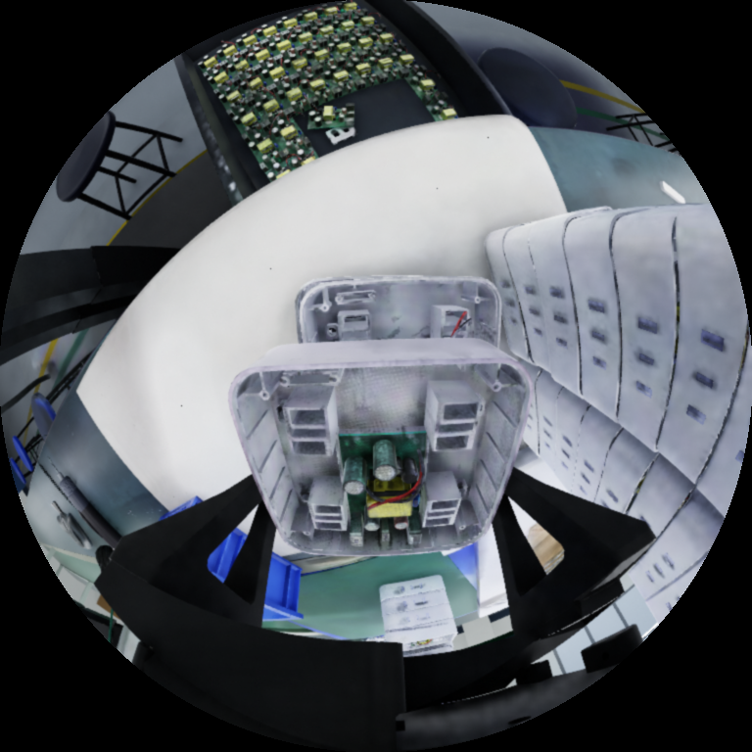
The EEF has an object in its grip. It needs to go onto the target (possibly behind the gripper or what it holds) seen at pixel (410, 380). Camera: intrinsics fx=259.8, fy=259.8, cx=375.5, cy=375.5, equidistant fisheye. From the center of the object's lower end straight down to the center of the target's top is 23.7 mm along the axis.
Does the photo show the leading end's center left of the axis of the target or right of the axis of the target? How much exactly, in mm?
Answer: left, 21.2 mm
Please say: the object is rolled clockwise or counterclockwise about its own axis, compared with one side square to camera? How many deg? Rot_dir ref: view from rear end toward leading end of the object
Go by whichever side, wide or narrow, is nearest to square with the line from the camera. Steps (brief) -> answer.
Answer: Across its leading end, its midline runs from (276, 449) to (487, 442)
Square to the camera, that would run from (276, 451) to (487, 440)
So it's rolled about 1° clockwise
So: clockwise, 1°
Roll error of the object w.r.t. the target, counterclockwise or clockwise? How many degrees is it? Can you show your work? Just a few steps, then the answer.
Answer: Across its leading end, its midline runs from (276, 449) to (487, 442)
Matched to the target, that would run from (277, 452) to (487, 439)
So it's rolled about 1° clockwise
So: clockwise, 1°
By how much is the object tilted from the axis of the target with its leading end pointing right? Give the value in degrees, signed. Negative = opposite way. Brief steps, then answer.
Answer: Leading end at (382, 450)
20 mm back along its center line: (384, 484)
If it were straight, that would be at (388, 483)
The difference has a component of 4.6 px left
At about 2.8 px/mm, that's 4.6 / 2.8 = 1.6 mm
Its rear end leans asin(1.6 / 20) = 5° that way, so its leading end points right
So: 5
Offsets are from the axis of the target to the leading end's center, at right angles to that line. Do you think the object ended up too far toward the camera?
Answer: No
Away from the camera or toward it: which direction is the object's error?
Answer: Away from the camera.
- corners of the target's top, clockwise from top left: (294, 285), (503, 277), (486, 445), (325, 467)
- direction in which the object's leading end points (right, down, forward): [-0.01, -0.37, 0.93]
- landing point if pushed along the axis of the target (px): (377, 420)
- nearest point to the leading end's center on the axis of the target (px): (422, 403)
